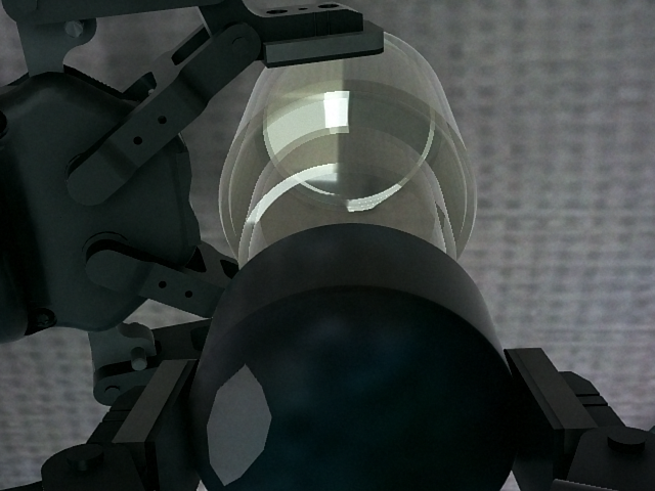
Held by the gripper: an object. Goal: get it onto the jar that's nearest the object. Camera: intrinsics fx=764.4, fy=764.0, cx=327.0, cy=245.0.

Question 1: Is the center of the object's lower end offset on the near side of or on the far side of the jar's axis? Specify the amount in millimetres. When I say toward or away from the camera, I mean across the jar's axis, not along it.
0 mm
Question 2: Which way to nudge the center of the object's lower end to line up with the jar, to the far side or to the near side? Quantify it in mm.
0 mm
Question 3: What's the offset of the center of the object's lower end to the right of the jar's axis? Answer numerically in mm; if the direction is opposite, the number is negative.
1
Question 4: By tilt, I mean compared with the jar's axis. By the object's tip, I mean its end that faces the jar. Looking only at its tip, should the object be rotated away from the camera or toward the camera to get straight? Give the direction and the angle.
Toward the camera, 4°
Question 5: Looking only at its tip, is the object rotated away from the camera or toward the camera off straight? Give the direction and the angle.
Away from the camera, 4°
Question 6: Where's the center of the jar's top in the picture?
(347, 264)
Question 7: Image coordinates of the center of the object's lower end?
(351, 353)
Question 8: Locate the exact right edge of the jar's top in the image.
(457, 264)
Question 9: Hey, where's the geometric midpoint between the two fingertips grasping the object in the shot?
(352, 404)
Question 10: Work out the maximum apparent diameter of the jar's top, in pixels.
219
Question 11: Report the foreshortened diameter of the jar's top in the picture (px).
191
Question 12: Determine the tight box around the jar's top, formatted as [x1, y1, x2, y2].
[238, 161, 457, 354]
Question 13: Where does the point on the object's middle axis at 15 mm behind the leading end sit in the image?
(352, 395)
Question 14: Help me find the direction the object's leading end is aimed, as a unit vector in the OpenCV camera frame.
[0.02, -0.41, 0.91]
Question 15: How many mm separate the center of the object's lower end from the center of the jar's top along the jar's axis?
38 mm
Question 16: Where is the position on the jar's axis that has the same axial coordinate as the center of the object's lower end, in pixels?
(346, 351)
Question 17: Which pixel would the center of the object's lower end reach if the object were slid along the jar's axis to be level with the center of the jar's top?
(350, 265)
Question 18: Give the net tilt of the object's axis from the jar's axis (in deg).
4
